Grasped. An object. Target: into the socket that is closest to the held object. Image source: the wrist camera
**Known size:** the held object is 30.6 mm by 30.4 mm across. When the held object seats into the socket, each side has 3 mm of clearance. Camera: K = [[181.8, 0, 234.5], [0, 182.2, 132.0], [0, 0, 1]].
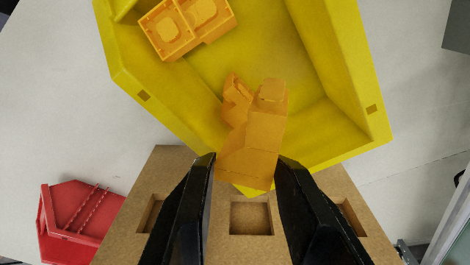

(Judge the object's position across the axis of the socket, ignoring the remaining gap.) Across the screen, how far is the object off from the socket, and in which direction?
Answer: 5.6 mm to the left
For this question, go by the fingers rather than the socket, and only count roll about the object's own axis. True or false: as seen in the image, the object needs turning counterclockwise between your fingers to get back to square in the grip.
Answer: True
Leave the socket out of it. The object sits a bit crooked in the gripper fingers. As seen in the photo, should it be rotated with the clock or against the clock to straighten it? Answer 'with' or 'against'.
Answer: against
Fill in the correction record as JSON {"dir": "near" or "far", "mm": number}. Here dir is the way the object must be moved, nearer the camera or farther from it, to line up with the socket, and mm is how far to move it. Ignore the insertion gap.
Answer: {"dir": "far", "mm": 10.0}
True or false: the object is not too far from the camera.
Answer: True
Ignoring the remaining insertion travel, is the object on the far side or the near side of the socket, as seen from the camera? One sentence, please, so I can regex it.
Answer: It is on the near side.
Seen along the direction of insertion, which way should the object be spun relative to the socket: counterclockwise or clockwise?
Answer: It should be spun counterclockwise.
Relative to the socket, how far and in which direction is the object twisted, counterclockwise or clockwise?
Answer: It's twisted 14.5° clockwise.
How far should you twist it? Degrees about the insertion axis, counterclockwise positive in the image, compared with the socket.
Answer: +14.5
